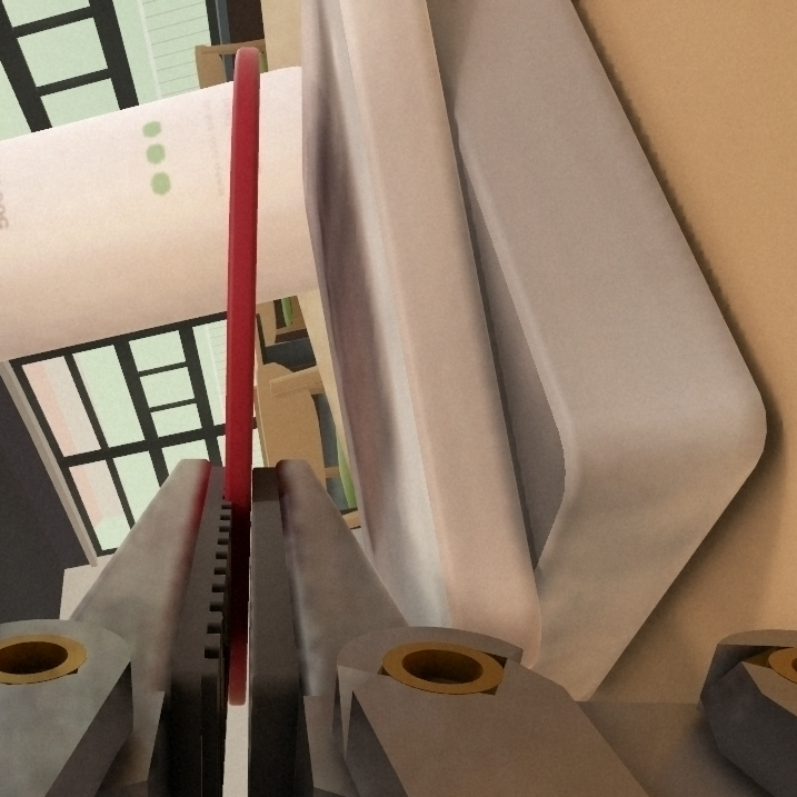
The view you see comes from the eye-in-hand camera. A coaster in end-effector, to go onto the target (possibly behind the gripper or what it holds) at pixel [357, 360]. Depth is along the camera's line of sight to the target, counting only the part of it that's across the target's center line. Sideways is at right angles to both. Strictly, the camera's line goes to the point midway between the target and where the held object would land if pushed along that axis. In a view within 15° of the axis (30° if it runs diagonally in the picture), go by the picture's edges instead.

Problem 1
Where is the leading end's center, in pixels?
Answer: [251, 418]
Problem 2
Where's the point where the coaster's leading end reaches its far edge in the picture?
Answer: [251, 414]
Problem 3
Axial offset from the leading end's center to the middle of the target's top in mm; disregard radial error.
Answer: 15.1 mm
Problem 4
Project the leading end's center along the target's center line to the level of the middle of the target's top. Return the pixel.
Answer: [345, 398]
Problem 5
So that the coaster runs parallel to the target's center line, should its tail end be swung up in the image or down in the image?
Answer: down
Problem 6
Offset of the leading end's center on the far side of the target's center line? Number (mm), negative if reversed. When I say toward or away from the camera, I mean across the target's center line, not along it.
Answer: 19.6
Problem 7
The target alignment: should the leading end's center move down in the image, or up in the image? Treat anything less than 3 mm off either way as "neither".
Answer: up
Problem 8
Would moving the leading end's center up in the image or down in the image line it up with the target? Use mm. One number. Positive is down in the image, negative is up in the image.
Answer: -4.8
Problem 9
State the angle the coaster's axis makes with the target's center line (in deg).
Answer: 11.4°
